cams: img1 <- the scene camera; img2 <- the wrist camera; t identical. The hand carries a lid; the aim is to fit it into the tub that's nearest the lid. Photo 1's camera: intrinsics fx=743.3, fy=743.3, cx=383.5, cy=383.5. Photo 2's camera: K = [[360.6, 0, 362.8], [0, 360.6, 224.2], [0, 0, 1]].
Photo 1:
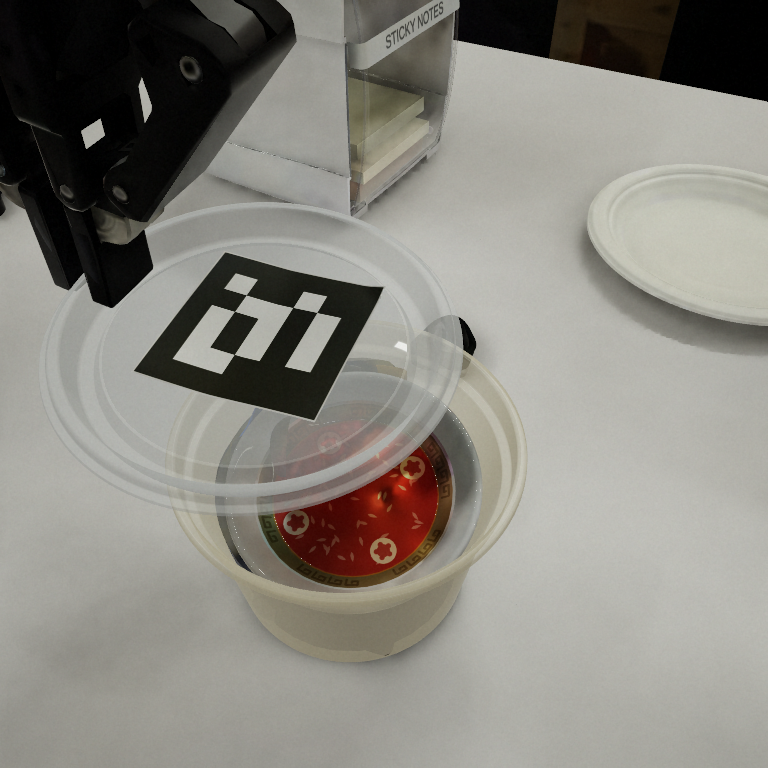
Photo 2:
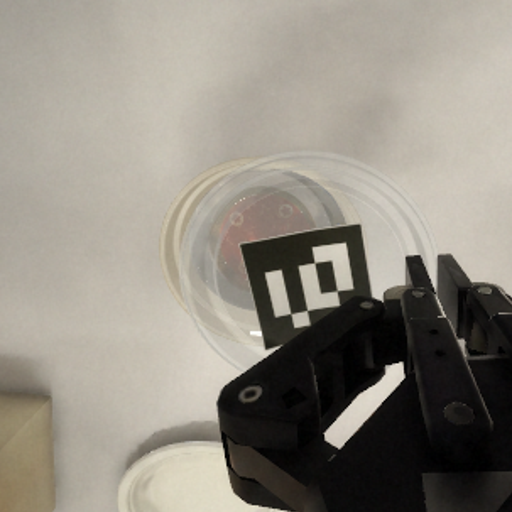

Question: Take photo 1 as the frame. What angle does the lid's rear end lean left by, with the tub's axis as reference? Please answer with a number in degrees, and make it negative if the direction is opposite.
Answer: -1.3
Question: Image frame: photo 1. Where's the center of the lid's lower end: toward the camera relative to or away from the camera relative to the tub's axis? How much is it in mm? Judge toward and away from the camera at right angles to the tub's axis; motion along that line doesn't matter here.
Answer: 13.0 mm away
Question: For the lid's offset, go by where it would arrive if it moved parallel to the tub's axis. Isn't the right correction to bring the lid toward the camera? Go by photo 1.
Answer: Yes
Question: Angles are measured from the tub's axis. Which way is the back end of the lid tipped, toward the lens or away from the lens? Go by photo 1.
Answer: Toward the lens
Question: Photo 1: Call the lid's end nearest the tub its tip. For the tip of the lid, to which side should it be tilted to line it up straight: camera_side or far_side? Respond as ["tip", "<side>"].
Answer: ["tip", "camera_side"]
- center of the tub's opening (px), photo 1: [347, 436]
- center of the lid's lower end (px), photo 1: [258, 348]
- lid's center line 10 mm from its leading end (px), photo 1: [255, 325]
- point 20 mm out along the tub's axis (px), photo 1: [345, 393]
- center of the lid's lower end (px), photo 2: [313, 276]
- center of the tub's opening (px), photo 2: [266, 260]
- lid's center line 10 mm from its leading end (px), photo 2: [310, 285]
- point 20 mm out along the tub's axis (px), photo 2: [260, 276]
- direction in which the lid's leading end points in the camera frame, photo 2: [-0.03, -0.27, 0.96]
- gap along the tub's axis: 29.8 mm
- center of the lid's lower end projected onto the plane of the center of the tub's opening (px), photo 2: [315, 252]
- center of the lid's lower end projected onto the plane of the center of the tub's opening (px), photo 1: [269, 414]
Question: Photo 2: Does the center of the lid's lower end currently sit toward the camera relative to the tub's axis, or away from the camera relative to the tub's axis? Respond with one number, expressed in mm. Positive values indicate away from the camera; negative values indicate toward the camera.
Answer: -11.7
